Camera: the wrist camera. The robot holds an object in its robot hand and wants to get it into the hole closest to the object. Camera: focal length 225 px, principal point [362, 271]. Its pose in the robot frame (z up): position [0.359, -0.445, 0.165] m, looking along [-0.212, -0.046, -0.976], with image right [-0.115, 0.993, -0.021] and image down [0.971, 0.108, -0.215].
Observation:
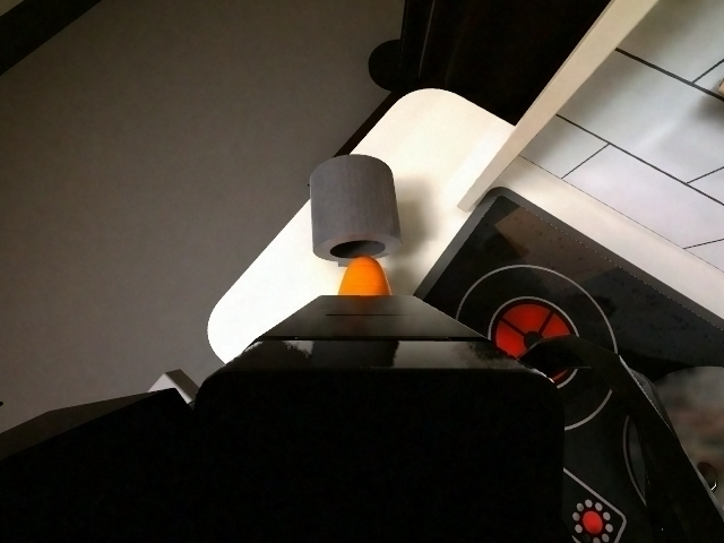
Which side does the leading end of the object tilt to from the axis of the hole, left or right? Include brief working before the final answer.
Leading end at [365, 257]
10 mm back along its center line: [364, 274]
If it were straight, that would be at [366, 274]
The difference has a component of 1.9 px left
At about 1.78 px/mm, that's 1.9 / 1.78 = 1.1 mm
Its tail end leans asin(1.1 / 10) = 6° that way, so its leading end points right
So: Right
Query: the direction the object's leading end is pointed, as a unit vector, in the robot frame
[-0.99, -0.10, 0.00]
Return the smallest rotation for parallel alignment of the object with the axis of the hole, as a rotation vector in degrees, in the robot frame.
[0, 0, 6]
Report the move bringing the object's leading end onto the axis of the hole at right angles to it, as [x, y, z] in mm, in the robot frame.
[0.8, -3.6, -1.8]
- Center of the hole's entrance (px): [358, 250]
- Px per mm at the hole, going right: 1.7
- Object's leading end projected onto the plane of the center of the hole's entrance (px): [364, 248]
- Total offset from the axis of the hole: 4.1 mm
